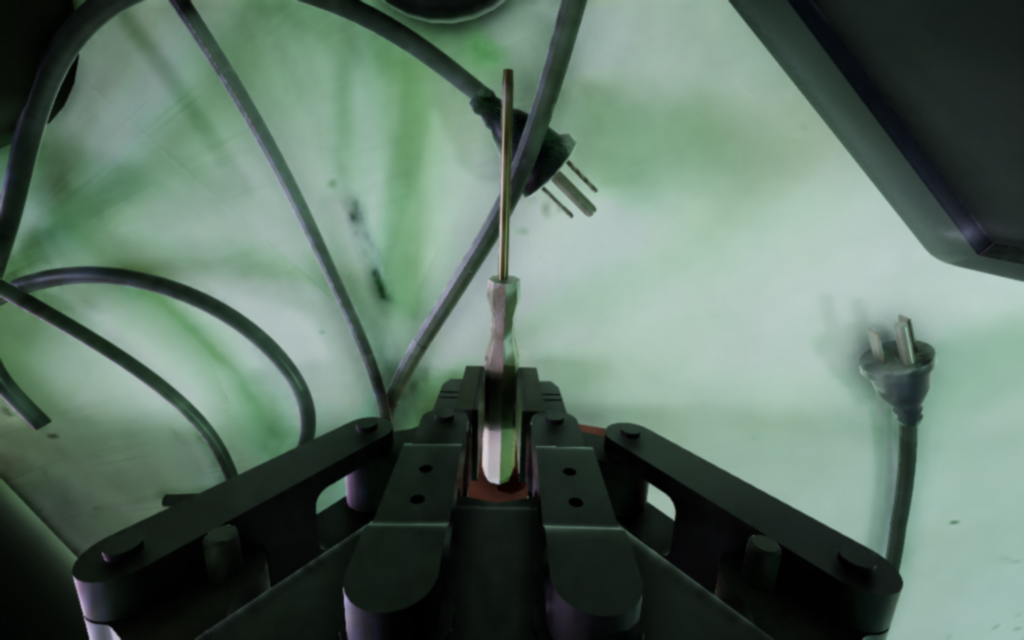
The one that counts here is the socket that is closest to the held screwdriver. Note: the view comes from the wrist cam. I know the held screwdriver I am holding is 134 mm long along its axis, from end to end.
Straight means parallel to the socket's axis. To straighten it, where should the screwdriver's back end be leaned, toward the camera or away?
It should be leaned toward the camera.

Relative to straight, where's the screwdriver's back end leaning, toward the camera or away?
It's leaning away from the camera.

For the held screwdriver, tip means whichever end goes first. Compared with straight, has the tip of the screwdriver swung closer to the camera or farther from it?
closer

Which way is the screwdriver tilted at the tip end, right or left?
Left

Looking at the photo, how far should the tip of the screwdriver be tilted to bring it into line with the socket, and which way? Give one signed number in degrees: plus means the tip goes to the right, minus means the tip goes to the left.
2°

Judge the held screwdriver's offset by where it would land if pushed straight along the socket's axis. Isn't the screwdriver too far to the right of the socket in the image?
No

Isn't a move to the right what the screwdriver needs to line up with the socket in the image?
Yes

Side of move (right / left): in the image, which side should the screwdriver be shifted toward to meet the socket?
Right
